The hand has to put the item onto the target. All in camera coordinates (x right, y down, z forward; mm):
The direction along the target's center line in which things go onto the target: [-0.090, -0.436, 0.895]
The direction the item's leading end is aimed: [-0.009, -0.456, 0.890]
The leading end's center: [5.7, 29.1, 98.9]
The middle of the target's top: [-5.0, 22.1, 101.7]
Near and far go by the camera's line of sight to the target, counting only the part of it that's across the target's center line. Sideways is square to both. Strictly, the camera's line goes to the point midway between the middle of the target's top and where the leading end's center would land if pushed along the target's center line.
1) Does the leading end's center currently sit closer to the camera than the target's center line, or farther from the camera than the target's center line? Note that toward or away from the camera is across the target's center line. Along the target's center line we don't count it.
farther
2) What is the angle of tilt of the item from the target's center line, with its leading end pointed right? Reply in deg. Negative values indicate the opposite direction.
5
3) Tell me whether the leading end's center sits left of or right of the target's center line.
right
